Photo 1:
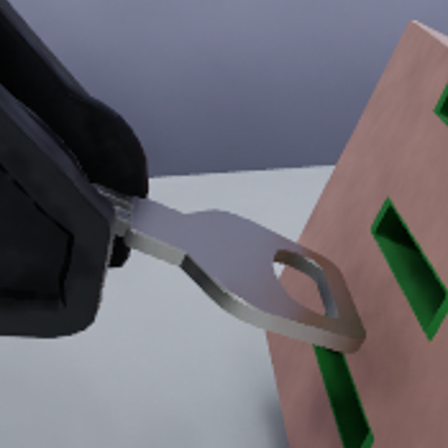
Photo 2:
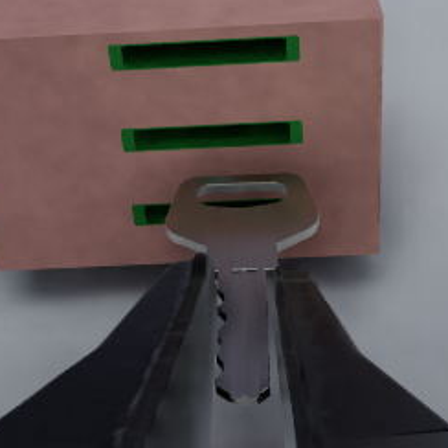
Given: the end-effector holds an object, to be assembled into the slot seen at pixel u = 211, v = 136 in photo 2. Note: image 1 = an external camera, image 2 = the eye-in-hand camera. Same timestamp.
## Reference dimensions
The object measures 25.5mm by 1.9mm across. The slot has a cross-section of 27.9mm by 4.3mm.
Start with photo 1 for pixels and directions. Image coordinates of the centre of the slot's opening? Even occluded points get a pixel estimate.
(406, 260)

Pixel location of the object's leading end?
(350, 307)

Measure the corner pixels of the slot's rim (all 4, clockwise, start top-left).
(390, 203), (447, 294), (426, 330), (374, 233)

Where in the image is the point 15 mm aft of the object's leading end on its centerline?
(222, 255)

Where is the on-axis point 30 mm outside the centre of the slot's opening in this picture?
(155, 154)

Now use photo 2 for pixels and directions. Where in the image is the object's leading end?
(241, 178)

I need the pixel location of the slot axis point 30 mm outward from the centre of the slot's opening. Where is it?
(205, 245)

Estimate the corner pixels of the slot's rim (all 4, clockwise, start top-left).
(132, 130), (289, 122), (290, 142), (135, 150)

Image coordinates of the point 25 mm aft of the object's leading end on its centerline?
(241, 272)

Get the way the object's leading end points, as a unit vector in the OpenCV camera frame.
[0.00, -0.50, 0.86]

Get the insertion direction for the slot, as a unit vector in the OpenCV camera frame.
[0.01, -0.51, 0.86]

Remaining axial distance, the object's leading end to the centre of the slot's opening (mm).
5.0 mm

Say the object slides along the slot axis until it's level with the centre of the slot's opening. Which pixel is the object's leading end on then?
(241, 162)

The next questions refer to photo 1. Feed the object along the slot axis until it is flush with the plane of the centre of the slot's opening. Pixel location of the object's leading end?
(390, 323)

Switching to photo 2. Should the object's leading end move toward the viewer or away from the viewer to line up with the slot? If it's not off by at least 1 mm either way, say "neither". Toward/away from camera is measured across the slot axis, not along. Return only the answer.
Toward

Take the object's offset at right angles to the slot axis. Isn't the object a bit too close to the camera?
No

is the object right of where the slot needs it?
yes

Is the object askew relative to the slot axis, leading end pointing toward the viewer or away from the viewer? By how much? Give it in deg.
0°

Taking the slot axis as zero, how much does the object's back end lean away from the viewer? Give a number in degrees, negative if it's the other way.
0

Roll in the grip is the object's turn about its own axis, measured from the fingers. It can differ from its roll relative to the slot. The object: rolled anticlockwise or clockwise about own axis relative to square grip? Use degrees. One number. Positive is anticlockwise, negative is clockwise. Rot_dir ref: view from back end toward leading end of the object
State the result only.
0

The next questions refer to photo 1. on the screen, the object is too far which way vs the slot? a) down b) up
a

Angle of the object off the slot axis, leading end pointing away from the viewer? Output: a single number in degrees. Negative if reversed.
0

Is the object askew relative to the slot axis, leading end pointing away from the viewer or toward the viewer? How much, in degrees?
0°
